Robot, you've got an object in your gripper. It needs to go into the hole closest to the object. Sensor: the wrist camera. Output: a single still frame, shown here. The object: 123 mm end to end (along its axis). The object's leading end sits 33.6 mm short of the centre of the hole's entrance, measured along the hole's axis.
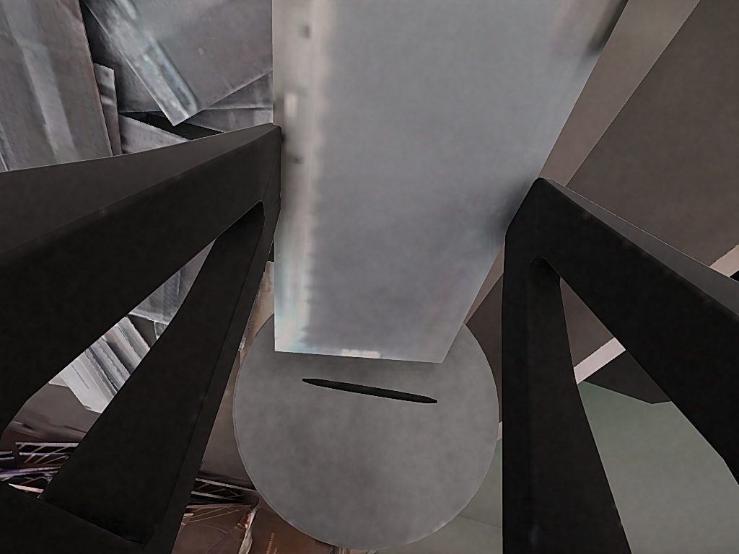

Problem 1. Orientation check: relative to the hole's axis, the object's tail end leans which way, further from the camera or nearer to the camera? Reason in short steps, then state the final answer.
If it were straight, the object would be seen about 19° from end-on
It's seen about 35° from end-on
Its tail end leans 35 - 19 = 16° further from the camera, so its leading end points nearer to the camera
Answer: Further
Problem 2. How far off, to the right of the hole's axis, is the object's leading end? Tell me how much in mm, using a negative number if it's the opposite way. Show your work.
Leading end at (360, 356), hole at (369, 390)
Gap along the axis ≈ 33.6 mm
Pushed straight in, it lands at (352, 387)
Its miss has a component of 17.6 px to the left
Scale that way ≈ 2.81 px/mm
Offset = 17.6 / 2.81 = 6.3 mm
Answer: -6.3
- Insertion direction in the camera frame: [-0.10, 0.50, 0.86]
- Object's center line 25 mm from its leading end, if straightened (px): (369, 321)
